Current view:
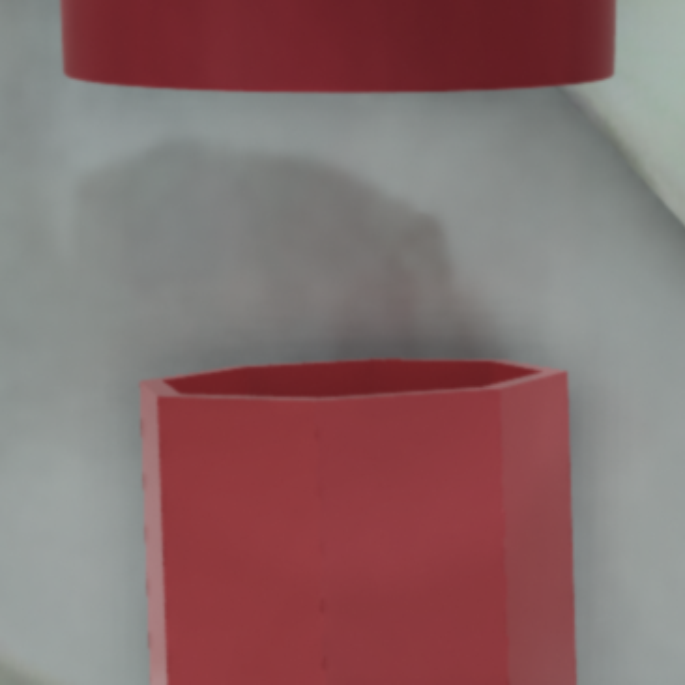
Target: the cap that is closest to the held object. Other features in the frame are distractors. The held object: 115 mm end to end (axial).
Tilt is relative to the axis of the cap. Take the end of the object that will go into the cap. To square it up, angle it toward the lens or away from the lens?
Toward the lens
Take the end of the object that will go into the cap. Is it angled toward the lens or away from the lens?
Away from the lens
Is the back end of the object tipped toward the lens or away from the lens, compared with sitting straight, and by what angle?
Toward the lens, 12°
